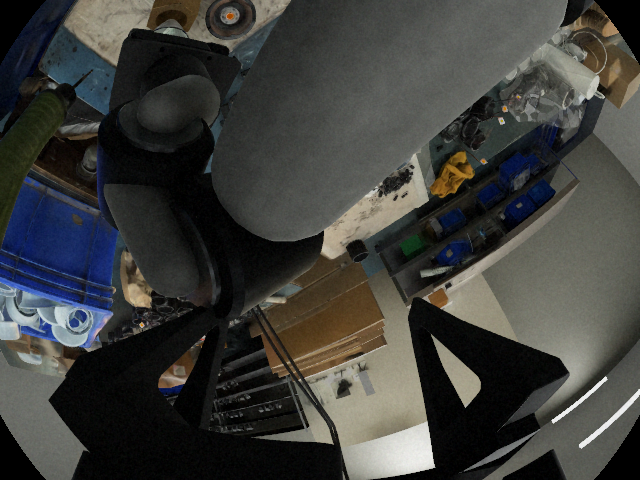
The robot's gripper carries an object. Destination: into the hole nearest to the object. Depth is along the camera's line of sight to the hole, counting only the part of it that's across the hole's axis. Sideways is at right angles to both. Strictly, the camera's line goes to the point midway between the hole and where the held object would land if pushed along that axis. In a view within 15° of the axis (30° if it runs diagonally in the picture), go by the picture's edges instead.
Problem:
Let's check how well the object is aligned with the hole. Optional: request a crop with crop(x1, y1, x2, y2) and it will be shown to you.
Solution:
crop(100, 0, 200, 100)
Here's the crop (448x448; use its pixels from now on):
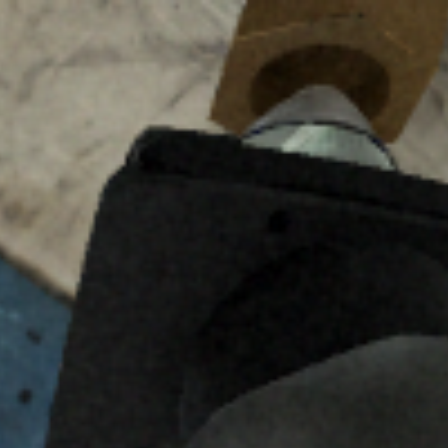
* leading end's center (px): (318, 102)
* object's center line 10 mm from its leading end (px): (312, 129)
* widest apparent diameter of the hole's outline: 144 px
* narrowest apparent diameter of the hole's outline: 93 px
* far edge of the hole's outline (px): (308, 138)
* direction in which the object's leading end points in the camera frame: [-0.10, -0.99, -0.09]
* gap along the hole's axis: 2.2 mm
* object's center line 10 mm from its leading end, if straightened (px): (312, 129)
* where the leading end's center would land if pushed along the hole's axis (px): (320, 97)
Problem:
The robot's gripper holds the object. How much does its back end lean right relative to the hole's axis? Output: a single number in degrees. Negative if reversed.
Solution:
0
